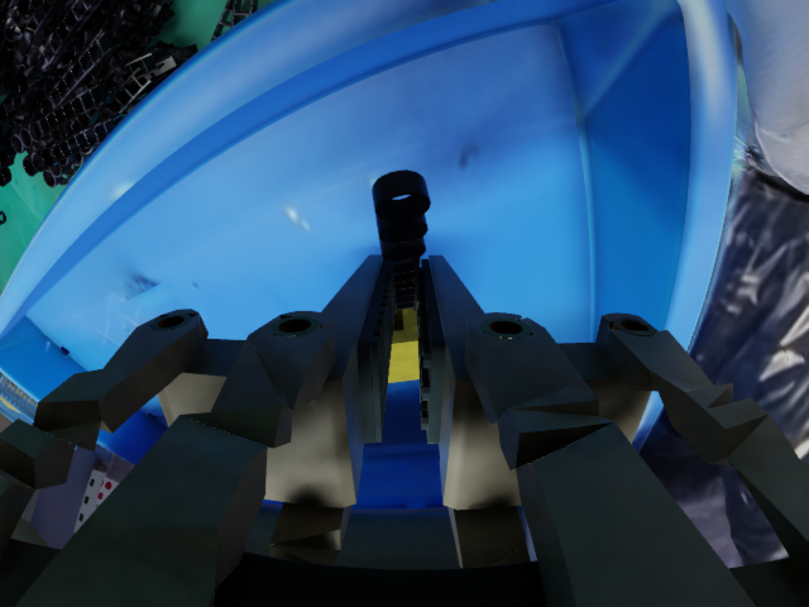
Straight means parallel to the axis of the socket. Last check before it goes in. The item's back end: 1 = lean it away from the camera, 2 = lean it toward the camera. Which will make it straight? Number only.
1
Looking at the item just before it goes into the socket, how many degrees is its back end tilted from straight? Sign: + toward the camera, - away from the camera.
+13°
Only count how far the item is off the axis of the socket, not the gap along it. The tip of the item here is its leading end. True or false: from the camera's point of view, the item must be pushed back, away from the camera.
True
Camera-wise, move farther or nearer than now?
Farther
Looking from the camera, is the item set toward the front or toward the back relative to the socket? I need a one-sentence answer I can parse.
It is set toward the front.
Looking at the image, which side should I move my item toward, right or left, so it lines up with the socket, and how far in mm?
Left, 7 mm
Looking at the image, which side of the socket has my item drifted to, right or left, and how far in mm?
Right, 7 mm
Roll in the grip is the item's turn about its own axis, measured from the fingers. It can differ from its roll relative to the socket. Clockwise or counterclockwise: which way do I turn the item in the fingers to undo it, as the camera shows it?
clockwise
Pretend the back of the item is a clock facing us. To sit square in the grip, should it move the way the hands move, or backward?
It should move the way the hands move, 10°.
